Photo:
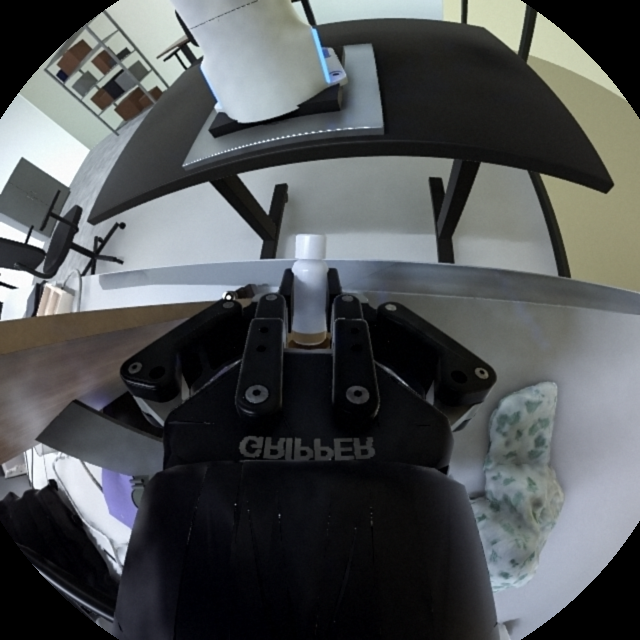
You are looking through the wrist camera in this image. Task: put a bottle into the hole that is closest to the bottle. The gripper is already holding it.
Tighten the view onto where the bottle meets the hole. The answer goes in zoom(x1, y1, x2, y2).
zoom(220, 190, 400, 370)
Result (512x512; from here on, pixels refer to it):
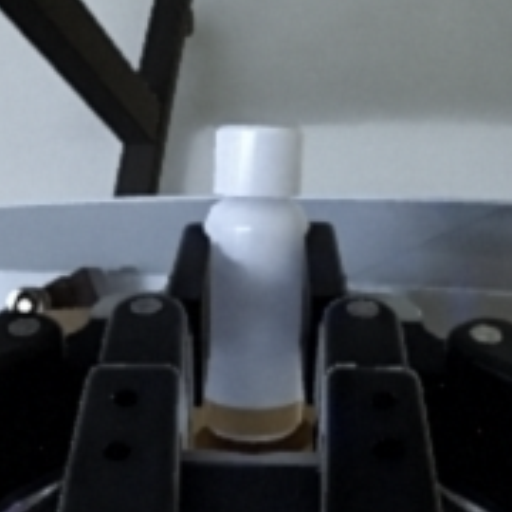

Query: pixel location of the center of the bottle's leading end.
[251, 425]

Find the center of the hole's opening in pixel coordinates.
[253, 436]

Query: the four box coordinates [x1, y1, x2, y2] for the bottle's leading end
[203, 409, 298, 443]

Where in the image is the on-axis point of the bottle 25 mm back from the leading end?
[254, 312]

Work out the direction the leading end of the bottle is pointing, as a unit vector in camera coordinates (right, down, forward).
[-0.04, 0.96, 0.29]

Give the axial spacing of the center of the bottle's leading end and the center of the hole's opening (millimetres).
2.3 mm

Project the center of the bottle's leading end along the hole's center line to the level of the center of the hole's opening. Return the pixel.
[252, 435]

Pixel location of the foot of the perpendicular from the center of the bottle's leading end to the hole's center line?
[252, 426]

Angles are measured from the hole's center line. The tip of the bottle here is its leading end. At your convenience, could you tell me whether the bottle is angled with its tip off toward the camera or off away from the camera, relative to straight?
Toward

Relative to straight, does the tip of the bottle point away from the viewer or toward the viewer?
toward

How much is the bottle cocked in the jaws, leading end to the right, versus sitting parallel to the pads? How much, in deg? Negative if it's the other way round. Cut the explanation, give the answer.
-0.2

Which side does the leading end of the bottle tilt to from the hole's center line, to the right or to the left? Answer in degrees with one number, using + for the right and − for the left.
-6.7

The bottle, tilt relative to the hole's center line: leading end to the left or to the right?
left

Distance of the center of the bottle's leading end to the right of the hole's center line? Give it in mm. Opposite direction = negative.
-0.3
